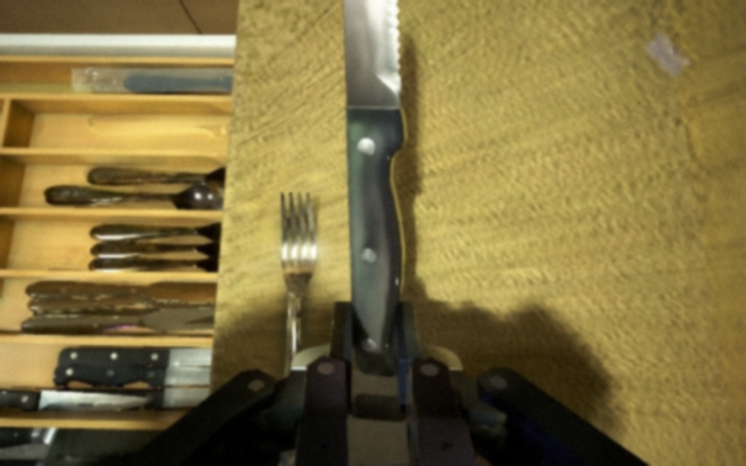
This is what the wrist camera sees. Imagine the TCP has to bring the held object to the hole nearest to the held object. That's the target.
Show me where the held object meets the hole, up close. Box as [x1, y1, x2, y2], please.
[200, 166, 500, 466]
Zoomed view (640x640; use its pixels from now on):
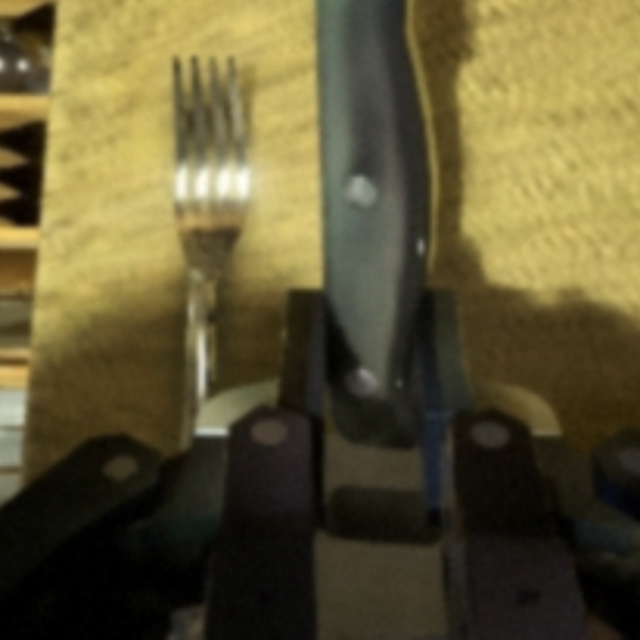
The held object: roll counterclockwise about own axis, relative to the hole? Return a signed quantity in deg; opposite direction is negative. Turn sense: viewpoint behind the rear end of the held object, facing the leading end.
-2
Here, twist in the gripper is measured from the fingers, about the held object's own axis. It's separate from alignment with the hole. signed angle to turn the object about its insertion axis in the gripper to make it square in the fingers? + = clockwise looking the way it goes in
-11°
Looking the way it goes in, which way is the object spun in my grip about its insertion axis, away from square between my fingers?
Clockwise
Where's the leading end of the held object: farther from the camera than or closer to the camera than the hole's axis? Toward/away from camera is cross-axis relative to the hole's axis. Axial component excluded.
closer
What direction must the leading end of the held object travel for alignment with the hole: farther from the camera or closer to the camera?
farther
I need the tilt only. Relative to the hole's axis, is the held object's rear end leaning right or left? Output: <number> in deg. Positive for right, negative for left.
1
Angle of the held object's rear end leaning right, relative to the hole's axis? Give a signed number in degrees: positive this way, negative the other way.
1
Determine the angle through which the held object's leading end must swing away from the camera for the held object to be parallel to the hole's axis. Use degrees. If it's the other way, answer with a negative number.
-1
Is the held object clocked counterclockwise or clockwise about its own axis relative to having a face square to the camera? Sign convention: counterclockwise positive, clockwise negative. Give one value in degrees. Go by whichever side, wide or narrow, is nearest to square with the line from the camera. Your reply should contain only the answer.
-9
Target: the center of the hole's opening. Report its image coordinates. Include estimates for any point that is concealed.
[384, 514]
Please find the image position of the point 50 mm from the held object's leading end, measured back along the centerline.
[383, 207]
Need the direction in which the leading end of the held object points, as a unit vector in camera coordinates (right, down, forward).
[0.01, 0.92, 0.39]
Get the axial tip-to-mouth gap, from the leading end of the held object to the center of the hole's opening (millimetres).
27.0 mm
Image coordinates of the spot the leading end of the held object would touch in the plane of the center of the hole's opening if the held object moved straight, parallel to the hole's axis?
[388, 539]
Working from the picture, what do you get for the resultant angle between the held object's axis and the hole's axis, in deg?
1°
